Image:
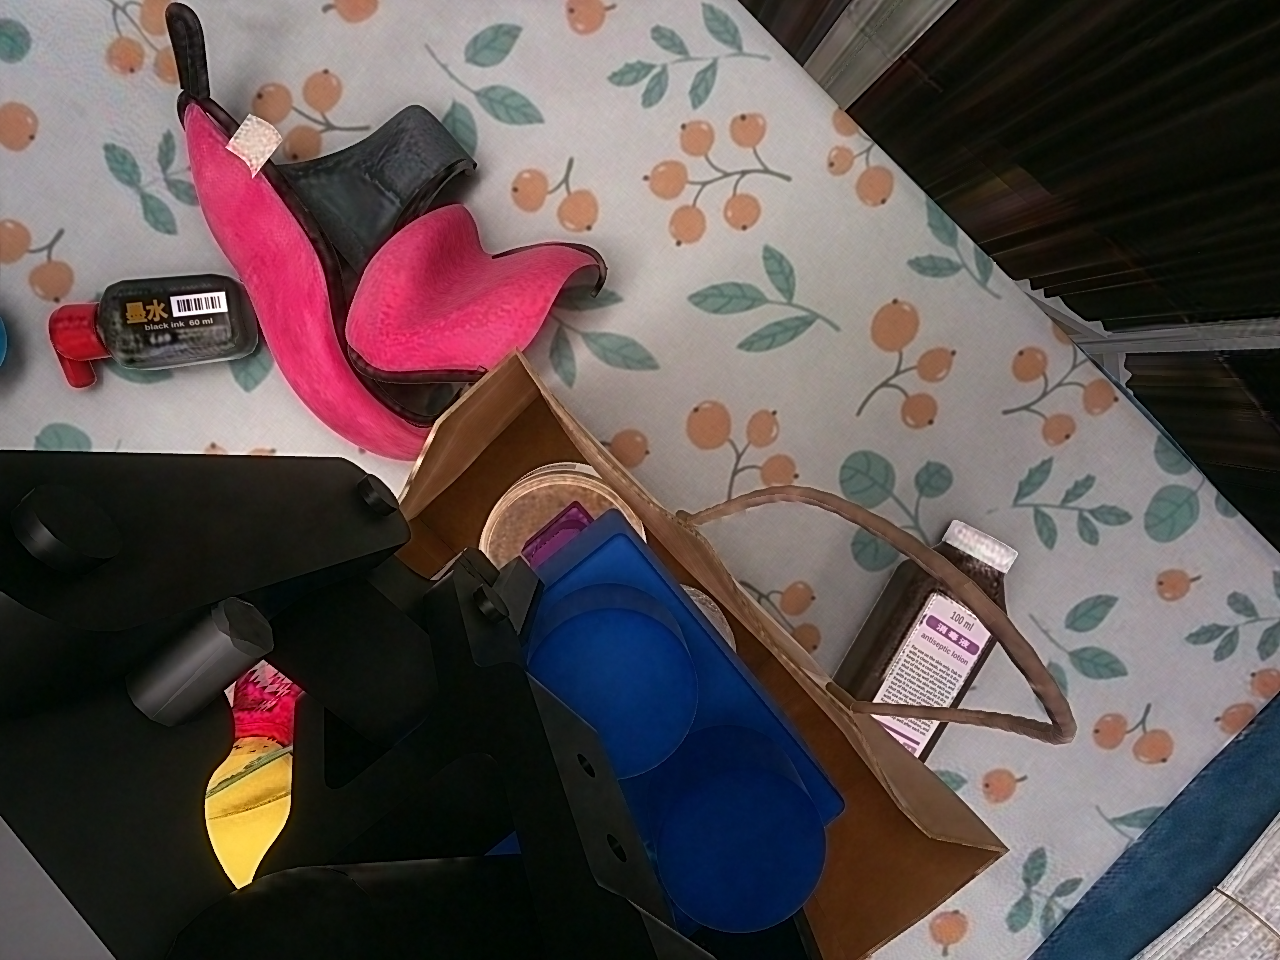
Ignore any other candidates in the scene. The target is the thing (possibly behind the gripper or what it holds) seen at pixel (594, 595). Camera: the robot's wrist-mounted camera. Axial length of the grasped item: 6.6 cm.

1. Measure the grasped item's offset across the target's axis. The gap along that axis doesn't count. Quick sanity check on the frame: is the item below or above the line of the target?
Above
